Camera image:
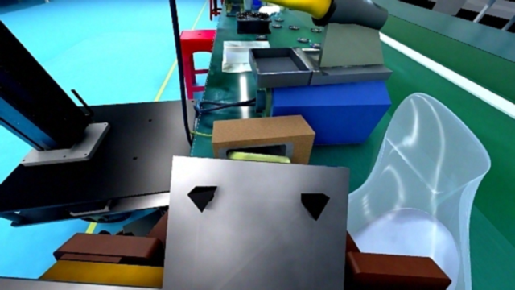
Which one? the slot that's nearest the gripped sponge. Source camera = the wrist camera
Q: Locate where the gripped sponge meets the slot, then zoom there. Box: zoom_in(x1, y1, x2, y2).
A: zoom_in(180, 100, 300, 220)
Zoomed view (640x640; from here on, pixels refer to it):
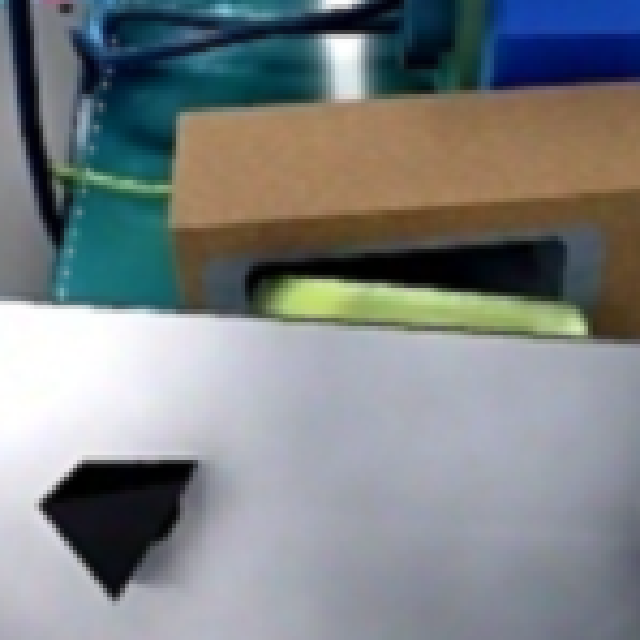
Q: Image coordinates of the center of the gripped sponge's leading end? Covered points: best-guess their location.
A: [419, 318]
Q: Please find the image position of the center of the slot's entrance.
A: [409, 292]
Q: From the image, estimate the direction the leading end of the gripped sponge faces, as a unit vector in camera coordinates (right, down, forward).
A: [0.07, -0.58, 0.81]
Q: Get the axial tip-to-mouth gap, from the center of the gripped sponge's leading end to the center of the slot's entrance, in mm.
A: 10.2 mm
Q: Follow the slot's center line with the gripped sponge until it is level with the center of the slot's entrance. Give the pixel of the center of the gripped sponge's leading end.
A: [410, 282]
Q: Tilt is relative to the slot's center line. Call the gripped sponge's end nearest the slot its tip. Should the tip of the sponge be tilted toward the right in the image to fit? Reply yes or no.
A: no
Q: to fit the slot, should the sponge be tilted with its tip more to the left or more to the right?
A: left
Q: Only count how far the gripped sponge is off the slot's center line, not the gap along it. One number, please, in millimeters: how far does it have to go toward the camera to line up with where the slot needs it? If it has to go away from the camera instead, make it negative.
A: -2.3 mm
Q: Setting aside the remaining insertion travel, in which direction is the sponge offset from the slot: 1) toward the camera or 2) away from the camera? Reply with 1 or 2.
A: 1
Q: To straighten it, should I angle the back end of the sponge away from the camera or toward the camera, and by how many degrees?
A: Away from the camera, 3 degrees
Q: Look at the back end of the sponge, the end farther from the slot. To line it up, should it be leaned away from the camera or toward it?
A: Away
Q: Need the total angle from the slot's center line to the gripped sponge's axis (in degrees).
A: 13°
